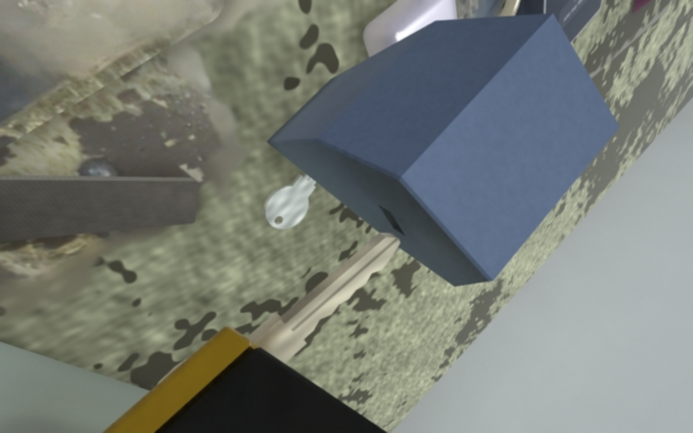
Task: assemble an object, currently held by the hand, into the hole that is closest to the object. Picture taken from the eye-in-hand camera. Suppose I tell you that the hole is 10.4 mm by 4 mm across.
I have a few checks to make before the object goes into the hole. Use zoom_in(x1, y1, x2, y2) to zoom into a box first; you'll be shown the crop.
zoom_in(300, 180, 470, 350)
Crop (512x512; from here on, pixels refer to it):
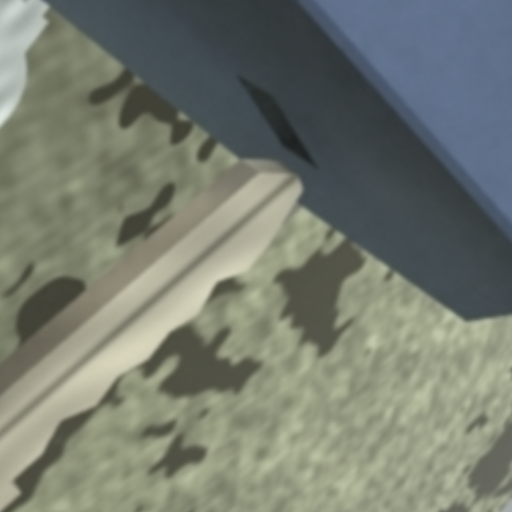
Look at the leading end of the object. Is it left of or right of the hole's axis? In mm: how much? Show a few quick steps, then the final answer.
Leading end at [289, 171], hole at [278, 123]
Gap along the axis ≈ 3.5 mm
Pushed straight in, it lands at [319, 139]
Its miss has a component of 40.6 px right
Scale that way ≈ 12.24 px/mm
Offset = 40.6 / 12.24 = 3.3 mm
=> right, 3.3 mm
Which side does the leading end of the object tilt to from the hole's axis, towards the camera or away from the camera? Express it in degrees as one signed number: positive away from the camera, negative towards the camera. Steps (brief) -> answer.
If it were straight, the object would be seen about 79° from end-on
It's seen about 72° from end-on
Its rear end leans 79 - 72 = 7° towards the camera, so its leading end points away from the camera
=> 7
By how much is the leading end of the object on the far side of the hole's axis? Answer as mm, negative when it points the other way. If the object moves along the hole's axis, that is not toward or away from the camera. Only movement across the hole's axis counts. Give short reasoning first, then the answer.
Leading end at [289, 171], hole at [278, 123]
Gap along the axis ≈ 3.5 mm
Pushed straight in, it lands at [319, 139]
Its miss has a component of 15.0 px towards the camera
Scale that way ≈ 2.73 px/mm
Offset = 15.0 / 2.73 = 5.5 mm
=> -5.5
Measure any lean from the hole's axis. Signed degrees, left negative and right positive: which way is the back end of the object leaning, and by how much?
-6°
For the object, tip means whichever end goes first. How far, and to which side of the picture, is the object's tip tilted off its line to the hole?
6° to the right
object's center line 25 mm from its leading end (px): [42, 389]
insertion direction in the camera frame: [0.68, -0.72, 0.12]
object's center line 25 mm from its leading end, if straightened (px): [71, 415]
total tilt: 9 degrees
